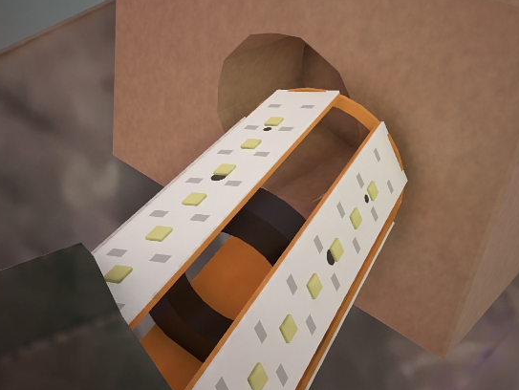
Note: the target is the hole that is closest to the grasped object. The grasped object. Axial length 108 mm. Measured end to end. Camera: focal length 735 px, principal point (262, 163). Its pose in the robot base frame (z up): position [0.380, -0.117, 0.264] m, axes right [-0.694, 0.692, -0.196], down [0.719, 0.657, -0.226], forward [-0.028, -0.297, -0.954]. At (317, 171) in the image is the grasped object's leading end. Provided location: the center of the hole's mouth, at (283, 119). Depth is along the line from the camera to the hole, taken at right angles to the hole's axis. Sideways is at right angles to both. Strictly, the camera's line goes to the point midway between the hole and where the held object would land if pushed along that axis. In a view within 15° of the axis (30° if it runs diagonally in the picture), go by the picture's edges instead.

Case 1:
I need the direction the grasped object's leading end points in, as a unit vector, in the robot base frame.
[-0.60, -0.24, -0.76]
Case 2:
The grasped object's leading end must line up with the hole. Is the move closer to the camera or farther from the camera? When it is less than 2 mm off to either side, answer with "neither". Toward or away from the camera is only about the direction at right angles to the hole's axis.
Farther
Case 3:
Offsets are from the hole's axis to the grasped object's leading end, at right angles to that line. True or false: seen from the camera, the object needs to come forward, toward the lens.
False
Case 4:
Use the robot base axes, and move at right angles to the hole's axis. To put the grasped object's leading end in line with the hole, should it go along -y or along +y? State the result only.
-y
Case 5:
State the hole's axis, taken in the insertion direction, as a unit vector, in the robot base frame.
[-0.70, 0.00, -0.71]
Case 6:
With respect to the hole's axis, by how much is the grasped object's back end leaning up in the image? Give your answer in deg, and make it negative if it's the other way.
-10
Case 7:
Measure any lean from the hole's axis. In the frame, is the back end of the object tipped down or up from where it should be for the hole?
down
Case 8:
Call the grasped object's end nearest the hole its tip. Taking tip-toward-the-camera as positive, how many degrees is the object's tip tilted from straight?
-12 degrees
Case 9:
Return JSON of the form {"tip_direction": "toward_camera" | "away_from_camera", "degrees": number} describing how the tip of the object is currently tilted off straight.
{"tip_direction": "away_from_camera", "degrees": 12}
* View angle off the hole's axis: 43°
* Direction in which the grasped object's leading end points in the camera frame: [0.40, -0.42, 0.81]
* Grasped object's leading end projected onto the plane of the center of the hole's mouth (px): (336, 159)
